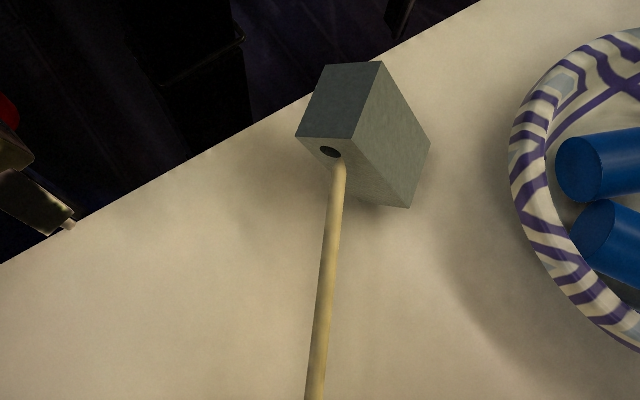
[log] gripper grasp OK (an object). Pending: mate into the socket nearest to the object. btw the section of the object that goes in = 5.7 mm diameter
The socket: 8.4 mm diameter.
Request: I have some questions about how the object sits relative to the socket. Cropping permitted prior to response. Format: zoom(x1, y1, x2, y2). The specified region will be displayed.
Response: zoom(290, 130, 390, 230)
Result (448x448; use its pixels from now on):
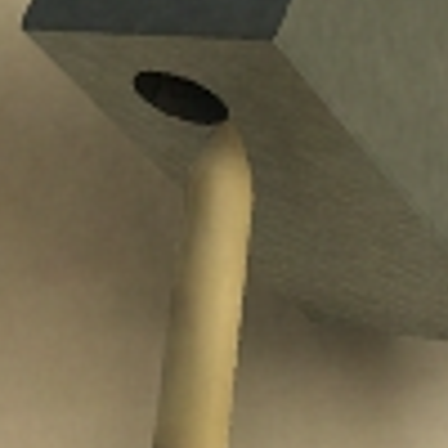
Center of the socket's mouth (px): [180, 98]
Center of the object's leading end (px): [225, 127]
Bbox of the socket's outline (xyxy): [132, 71, 228, 125]
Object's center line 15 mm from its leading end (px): [205, 301]
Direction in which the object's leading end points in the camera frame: [0.12, -0.94, 0.32]
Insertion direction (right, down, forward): [0.35, -0.89, 0.29]
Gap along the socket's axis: 1.9 mm
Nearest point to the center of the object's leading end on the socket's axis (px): [172, 118]
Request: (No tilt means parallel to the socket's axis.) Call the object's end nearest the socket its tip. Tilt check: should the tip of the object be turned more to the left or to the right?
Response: right
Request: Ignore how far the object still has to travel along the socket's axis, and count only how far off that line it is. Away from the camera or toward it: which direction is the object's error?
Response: Toward the camera.
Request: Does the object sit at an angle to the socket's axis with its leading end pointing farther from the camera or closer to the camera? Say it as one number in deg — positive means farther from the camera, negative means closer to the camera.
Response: 2
